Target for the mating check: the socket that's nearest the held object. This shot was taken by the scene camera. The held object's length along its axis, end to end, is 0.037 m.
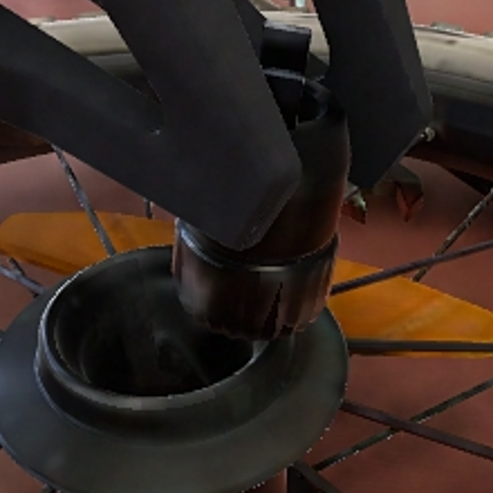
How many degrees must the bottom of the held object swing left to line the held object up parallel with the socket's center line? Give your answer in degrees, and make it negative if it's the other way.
-7
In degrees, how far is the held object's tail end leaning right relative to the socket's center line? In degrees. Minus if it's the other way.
7
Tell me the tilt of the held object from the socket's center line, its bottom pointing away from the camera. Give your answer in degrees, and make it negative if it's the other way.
1
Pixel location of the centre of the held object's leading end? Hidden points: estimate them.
(249, 295)
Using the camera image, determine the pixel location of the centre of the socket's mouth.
(163, 313)
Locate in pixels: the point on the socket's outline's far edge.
(161, 248)
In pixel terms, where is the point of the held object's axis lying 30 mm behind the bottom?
(275, 106)
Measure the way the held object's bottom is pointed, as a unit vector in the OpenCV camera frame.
[-0.13, 0.67, 0.73]
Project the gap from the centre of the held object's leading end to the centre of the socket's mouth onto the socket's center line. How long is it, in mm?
2.9 mm
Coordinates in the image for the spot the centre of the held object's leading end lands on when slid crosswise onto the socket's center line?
(161, 299)
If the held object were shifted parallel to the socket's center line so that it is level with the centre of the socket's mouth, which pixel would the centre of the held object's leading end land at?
(249, 309)
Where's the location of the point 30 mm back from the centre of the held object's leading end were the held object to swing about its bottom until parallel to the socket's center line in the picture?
(243, 104)
